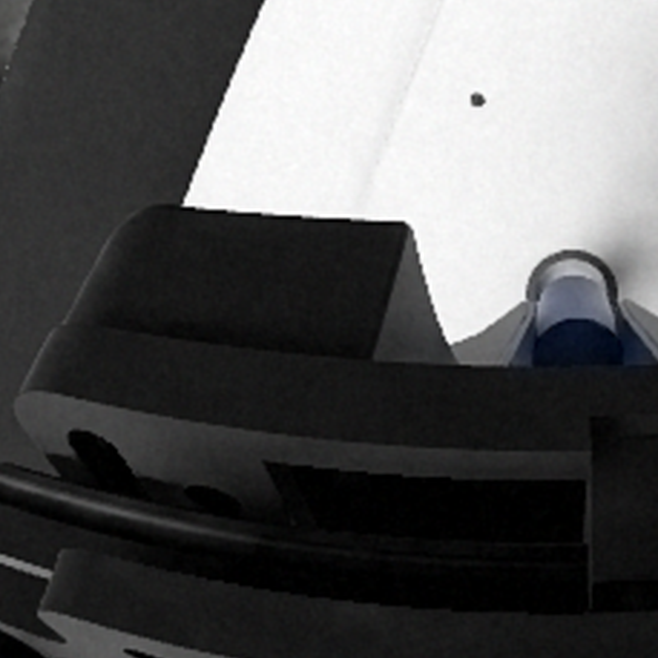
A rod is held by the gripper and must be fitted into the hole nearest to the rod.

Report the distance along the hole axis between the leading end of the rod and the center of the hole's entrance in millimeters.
Hard to tell from nearly end-on: probably 0 to 17 mm. A look from the side would help.
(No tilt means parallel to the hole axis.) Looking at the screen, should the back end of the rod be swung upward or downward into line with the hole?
upward
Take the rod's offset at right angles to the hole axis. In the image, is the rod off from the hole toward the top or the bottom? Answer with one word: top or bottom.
bottom
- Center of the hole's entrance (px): (571, 294)
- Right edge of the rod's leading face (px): (609, 308)
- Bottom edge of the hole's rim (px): (571, 328)
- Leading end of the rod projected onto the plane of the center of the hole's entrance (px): (573, 303)
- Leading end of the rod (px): (573, 308)
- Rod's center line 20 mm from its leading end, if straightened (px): (574, 319)
